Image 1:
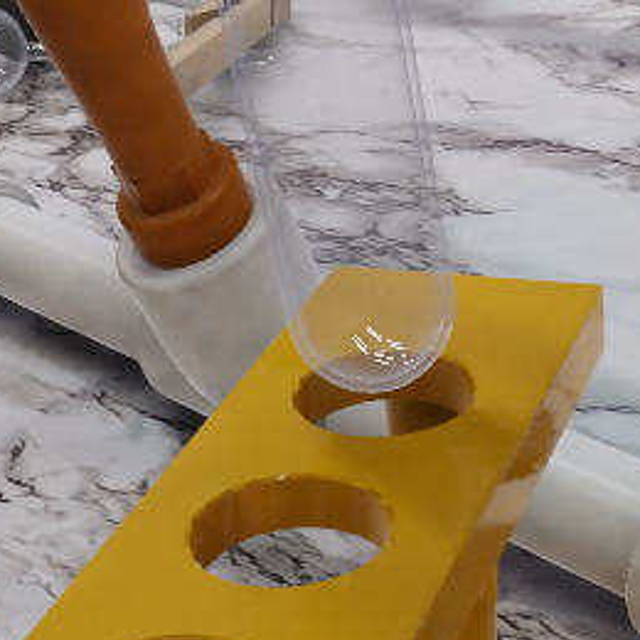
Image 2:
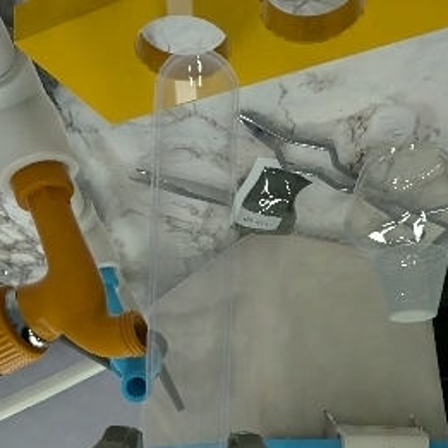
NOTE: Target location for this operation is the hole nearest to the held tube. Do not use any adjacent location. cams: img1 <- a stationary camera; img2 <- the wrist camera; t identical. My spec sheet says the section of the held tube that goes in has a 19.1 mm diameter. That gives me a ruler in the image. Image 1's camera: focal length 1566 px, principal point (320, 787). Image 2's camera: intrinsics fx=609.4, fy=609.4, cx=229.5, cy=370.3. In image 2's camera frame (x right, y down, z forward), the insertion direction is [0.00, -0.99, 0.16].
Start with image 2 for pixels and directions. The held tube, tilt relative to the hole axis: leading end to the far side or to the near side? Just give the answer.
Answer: near side

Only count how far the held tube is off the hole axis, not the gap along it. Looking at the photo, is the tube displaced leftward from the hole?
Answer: No

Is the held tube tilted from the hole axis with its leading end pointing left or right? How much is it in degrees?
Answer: 1 degree right

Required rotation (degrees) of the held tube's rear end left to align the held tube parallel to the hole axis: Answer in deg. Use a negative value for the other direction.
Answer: -1

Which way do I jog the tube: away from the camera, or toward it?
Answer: away

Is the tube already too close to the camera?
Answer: Yes

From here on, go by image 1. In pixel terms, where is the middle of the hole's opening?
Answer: (385, 390)

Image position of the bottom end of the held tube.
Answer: (386, 387)

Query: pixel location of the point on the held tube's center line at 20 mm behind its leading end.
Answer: (352, 213)

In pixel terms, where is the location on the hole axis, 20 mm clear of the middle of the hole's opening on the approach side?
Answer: (375, 230)

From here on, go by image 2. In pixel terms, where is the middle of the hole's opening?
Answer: (183, 50)

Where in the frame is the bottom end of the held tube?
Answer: (198, 51)

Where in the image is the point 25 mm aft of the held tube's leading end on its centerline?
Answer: (195, 163)

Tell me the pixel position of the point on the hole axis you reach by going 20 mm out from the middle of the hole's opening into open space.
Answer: (182, 128)

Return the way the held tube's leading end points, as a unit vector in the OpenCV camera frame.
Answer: [0.04, -1.00, -0.07]

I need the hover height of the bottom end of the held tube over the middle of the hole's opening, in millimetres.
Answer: 3

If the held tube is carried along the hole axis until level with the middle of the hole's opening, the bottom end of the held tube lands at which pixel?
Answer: (198, 37)

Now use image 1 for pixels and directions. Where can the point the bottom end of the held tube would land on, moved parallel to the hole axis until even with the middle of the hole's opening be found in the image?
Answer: (388, 413)
